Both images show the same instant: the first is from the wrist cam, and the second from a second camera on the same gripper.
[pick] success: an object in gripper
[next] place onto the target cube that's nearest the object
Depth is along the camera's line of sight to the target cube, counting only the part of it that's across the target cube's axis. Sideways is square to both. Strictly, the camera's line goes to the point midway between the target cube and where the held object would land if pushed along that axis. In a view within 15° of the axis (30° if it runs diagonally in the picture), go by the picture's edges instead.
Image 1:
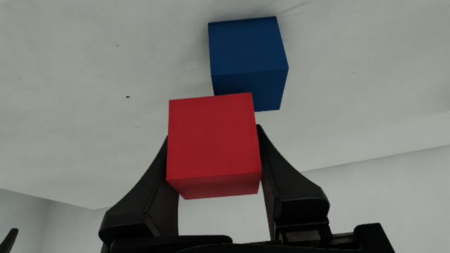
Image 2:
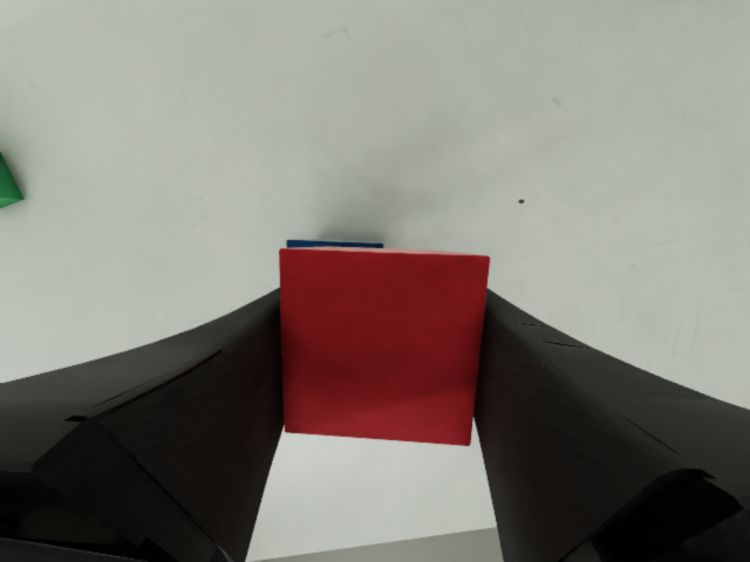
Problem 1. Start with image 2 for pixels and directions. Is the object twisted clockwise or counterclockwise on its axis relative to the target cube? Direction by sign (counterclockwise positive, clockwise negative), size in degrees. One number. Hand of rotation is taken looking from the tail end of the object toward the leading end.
0

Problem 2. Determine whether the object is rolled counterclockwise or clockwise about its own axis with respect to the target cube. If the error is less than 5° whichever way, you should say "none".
none

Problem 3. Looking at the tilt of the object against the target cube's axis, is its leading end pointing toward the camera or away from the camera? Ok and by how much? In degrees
away, 2°

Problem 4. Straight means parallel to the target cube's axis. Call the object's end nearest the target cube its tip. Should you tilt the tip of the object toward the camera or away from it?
toward

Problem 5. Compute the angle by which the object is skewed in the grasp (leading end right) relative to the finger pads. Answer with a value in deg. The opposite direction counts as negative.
-1

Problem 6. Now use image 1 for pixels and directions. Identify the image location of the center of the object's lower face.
(214, 115)

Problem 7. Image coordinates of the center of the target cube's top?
(249, 94)

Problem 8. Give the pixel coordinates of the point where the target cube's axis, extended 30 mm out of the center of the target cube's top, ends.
(254, 131)

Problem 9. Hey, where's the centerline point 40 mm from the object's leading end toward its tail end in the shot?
(217, 172)

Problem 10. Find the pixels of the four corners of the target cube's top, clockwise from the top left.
(210, 75), (289, 67), (279, 110), (217, 116)

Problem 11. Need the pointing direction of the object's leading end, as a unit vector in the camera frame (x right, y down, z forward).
[-0.07, -0.89, 0.46]

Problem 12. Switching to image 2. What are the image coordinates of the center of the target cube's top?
(333, 289)

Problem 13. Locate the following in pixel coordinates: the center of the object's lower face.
(382, 303)

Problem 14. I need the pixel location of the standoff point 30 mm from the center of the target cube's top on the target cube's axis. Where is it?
(316, 306)

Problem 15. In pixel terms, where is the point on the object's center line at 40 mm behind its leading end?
(379, 336)

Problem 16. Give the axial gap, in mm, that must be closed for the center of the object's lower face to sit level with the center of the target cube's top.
15.8 mm

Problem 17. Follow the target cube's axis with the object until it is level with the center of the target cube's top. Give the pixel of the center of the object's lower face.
(383, 295)

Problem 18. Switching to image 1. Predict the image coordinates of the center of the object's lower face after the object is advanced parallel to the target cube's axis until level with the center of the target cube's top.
(212, 96)

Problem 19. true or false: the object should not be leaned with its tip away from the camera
false

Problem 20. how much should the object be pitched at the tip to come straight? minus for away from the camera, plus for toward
-2°
